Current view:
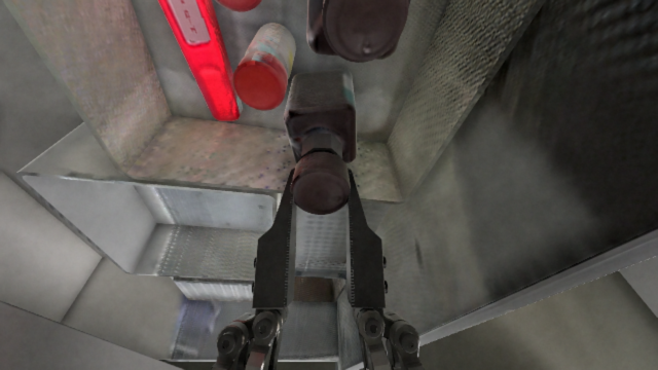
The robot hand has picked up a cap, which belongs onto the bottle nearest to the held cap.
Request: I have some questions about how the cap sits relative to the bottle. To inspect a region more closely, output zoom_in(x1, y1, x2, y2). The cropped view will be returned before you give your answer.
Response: zoom_in(240, 120, 350, 230)
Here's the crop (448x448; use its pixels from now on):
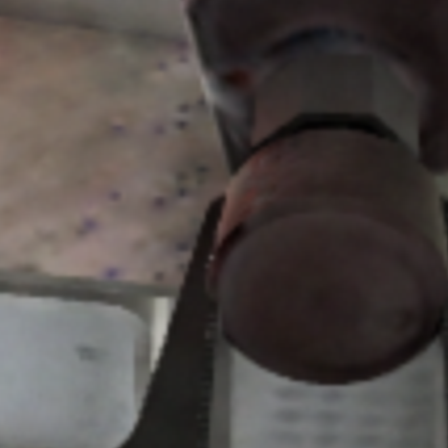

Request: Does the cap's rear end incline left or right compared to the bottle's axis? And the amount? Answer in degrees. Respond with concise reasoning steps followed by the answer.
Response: Leading end at (335, 223)
10 mm back along its center line: (332, 275)
If it were straight, that would be at (334, 285)
The difference has a component of 2.1 px left
At about 8.71 px/mm, that's 2.1 / 8.71 = 0.2 mm
Its rear end leans asin(0.2 / 10) = 1° that way, so its leading end points right
Answer: left, 1°

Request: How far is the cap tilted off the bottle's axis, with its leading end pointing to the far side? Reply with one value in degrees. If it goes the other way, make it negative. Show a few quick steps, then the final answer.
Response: Leading end at (335, 223)
10 mm back along its center line: (332, 275)
If it were straight, that would be at (334, 285)
The difference has a component of 9.7 px to the near side
At about 5.7 px/mm, that's 9.7 / 5.7 = 1.7 mm
Its rear end leans asin(1.7 / 10) = 10° that way, so its leading end points to the far side
Answer: 10
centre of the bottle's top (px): (334, 176)
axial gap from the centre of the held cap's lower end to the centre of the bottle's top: 8.2 mm
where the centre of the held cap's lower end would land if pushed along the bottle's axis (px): (335, 177)
